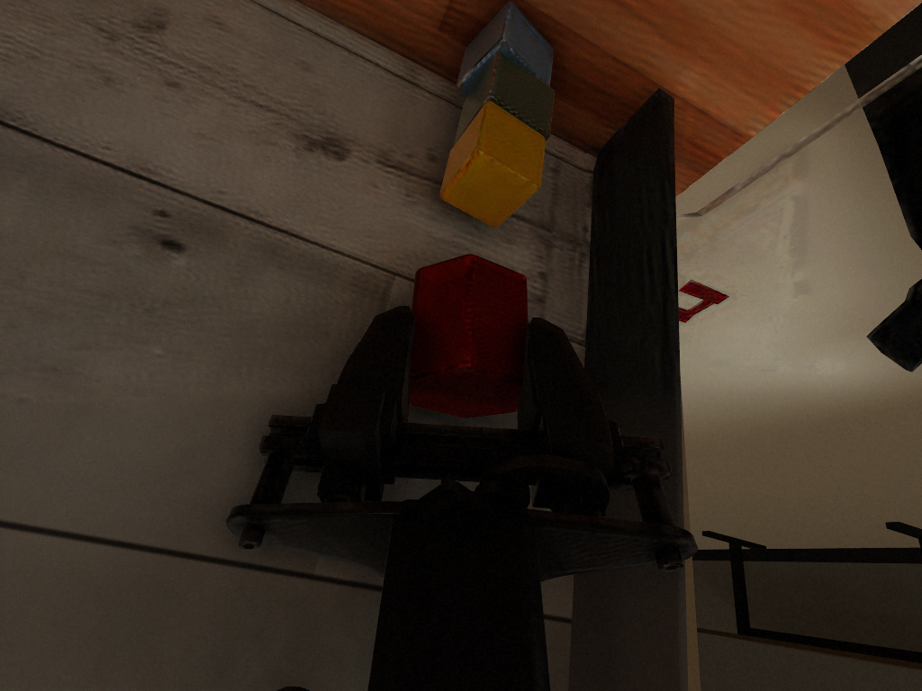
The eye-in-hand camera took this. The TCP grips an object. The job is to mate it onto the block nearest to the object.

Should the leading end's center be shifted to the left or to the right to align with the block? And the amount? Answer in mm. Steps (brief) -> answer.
Leading end at (469, 290), block at (487, 194)
Gap along the axis ≈ 41.7 mm
Pushed straight on, it lands at (485, 203)
Its miss has a component of 0.3 px to the left
Scale that way ≈ 2.56 px/mm
Offset = 0.3 / 2.56 = 0.1 mm
Final answer: right, 0.1 mm
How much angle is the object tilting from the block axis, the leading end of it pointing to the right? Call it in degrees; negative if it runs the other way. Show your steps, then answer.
Leading end at (469, 290)
30 mm back along its center line: (466, 366)
If it were straight, that would be at (456, 365)
The difference has a component of 10.3 px to the right
At about 3.07 px/mm, that's 10.3 / 3.07 = 3.4 mm
Its back end leans asin(3.4 / 30) = 7° that way, so its leading end points to the left
Final answer: -7
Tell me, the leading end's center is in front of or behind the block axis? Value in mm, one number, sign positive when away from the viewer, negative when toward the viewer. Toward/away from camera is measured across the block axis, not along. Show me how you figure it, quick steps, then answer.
Leading end at (469, 290), block at (487, 194)
Gap along the axis ≈ 41.7 mm
Pushed straight on, it lands at (485, 203)
Its miss has a component of 9.6 px away from the viewer
Scale that way ≈ 1.89 px/mm
Offset = 9.6 / 1.89 = 5.1 mm
Final answer: +5.1
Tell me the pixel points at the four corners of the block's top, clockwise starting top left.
(476, 150), (540, 189), (497, 230), (438, 199)
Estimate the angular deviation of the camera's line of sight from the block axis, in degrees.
45°
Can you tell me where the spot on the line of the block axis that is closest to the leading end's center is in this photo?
(471, 282)
